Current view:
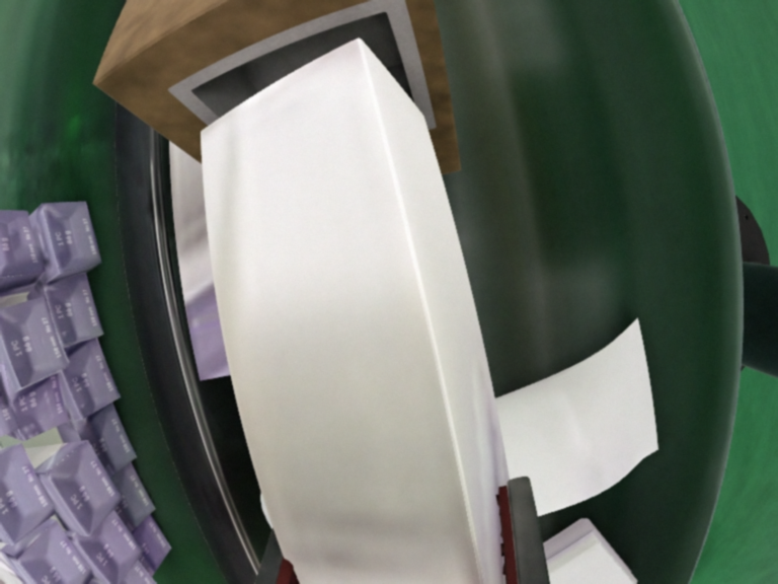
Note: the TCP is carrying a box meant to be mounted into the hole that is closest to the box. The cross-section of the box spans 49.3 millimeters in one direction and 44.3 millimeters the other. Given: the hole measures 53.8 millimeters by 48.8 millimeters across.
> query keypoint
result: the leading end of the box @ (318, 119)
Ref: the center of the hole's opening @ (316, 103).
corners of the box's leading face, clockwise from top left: (199, 132), (359, 37), (424, 116), (294, 172)
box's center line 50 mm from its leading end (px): (352, 293)
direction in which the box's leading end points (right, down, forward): [-0.22, -0.97, 0.10]
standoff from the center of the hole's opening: 0.63 cm
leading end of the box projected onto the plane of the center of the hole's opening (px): (316, 103)
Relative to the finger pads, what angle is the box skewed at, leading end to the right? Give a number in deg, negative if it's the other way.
+0.3
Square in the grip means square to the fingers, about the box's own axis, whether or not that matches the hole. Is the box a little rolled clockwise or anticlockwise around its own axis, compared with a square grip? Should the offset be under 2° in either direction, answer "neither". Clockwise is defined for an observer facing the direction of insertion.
anticlockwise
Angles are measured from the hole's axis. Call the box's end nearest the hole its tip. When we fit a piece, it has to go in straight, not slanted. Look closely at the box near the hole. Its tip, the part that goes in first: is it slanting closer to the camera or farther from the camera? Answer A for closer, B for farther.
A
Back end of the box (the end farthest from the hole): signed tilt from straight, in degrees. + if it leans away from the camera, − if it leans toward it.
7.2°
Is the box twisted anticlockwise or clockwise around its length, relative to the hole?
anticlockwise
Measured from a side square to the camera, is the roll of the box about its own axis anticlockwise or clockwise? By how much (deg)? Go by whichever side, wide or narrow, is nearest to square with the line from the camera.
anticlockwise, 27.5°
